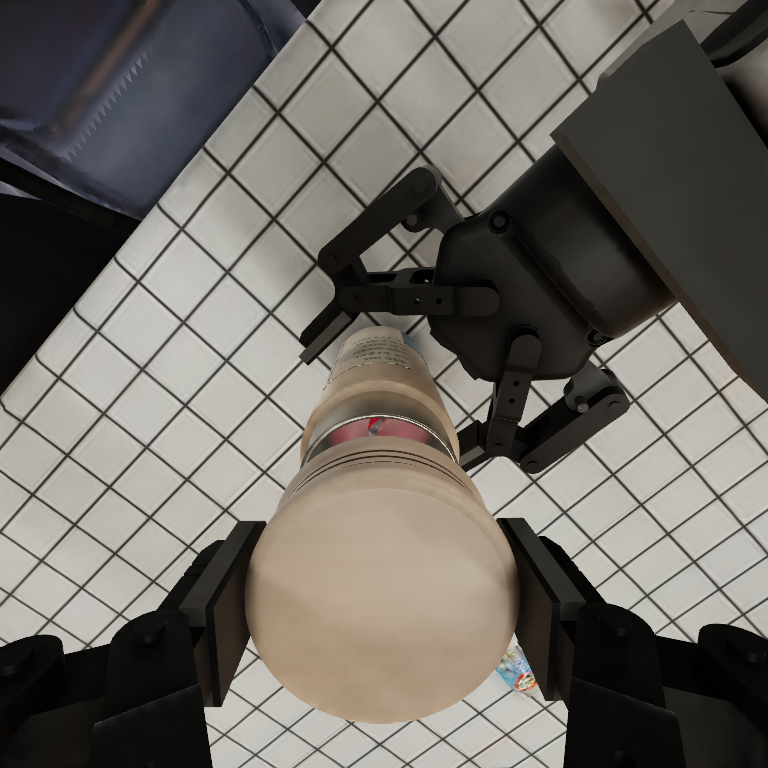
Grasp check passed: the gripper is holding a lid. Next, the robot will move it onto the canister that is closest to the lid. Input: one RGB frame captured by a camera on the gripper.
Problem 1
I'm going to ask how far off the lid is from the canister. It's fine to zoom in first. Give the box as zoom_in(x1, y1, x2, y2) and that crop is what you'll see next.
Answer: zoom_in(210, 370, 530, 690)
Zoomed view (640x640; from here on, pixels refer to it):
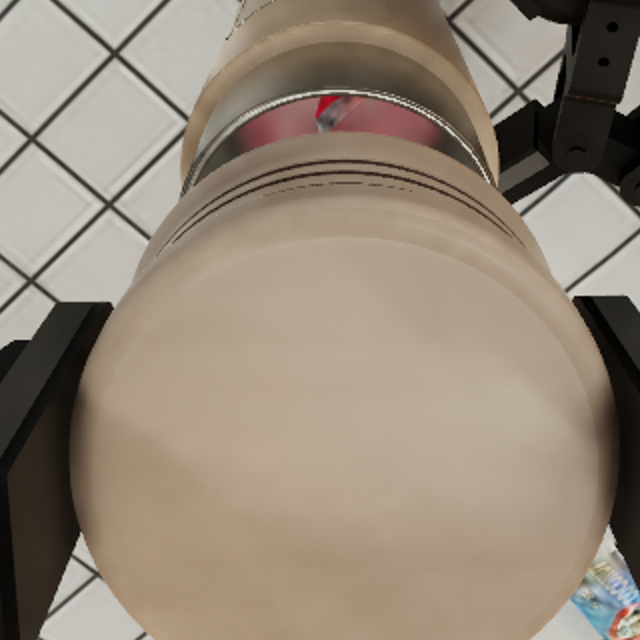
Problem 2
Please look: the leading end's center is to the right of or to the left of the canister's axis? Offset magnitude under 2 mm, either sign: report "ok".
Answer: ok
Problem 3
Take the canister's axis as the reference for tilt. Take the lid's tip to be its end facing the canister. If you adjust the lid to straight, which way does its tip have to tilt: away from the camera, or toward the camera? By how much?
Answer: Toward the camera, 8 degrees
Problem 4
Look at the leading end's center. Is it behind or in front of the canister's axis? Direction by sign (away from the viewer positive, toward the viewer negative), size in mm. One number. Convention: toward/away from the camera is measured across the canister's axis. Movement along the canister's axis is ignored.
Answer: +4.2
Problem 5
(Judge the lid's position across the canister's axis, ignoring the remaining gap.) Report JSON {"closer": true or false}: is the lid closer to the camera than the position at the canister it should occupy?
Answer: {"closer": false}
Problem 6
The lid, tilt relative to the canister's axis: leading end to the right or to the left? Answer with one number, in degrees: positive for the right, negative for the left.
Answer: 0
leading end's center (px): [343, 339]
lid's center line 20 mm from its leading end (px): [344, 421]
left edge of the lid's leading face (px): [125, 342]
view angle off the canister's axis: 30°
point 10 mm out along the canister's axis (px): [339, 273]
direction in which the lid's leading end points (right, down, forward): [-0.02, -0.15, 0.99]
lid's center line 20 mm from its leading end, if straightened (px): [343, 439]
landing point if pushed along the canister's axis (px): [342, 262]
